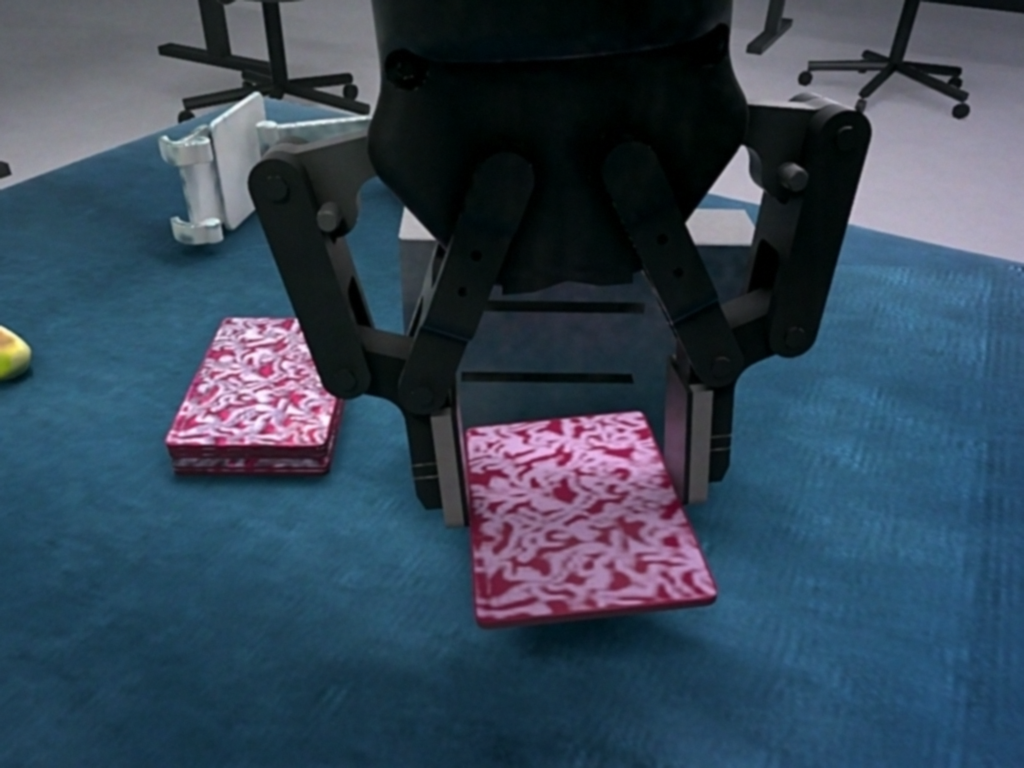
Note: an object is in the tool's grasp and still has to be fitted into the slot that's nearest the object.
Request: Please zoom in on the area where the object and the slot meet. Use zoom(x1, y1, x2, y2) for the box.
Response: zoom(250, 250, 720, 720)
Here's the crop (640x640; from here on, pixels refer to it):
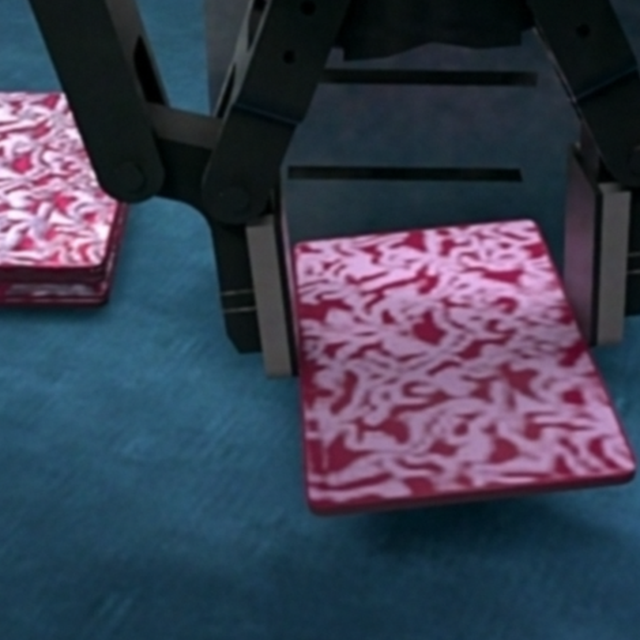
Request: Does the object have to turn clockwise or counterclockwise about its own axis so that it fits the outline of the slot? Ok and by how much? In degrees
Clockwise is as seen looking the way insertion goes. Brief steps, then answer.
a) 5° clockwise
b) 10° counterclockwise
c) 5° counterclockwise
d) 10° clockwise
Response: Across its leading end, its midline runs from (296, 246) to (531, 222)
Matched to the slot, that would run from (295, 236) to (530, 232)
So it's rolled about 5° counterclockwise
So: a
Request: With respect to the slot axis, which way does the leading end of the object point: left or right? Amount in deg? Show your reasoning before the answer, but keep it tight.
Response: Leading end at (414, 234)
50 mm back along its center line: (443, 360)
If it were straight, that would be at (429, 385)
The difference has a component of 16.2 px right
At about 4.91 px/mm, that's 16.2 / 4.91 = 3.3 mm
Its back end leans asin(3.3 / 50) = 4° that way, so its leading end points left
So: Left, 4°
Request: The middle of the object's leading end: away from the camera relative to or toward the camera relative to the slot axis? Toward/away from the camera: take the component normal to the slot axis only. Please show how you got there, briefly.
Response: Leading end at (414, 234), slot at (406, 173)
Gap along the axis ≈ 21.3 mm
Pushed straight in, it lands at (409, 182)
Its miss has a component of 9.3 px away from the camera
Scale that way ≈ 3.18 px/mm
Offset = 9.3 / 3.18 = 2.9 mm
So: Away
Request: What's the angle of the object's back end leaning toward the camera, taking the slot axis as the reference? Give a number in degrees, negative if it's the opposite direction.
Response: 7
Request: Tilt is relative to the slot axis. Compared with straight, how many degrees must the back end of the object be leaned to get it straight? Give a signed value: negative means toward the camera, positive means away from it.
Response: +7°
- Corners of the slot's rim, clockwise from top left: (287, 165), (524, 168), (523, 182), (287, 179)
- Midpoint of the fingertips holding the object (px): (438, 329)
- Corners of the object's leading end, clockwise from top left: (295, 242), (531, 218), (531, 226), (296, 250)
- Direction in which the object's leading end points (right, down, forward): [-0.07, -0.47, 0.88]
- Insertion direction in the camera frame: [-0.02, -0.58, 0.81]
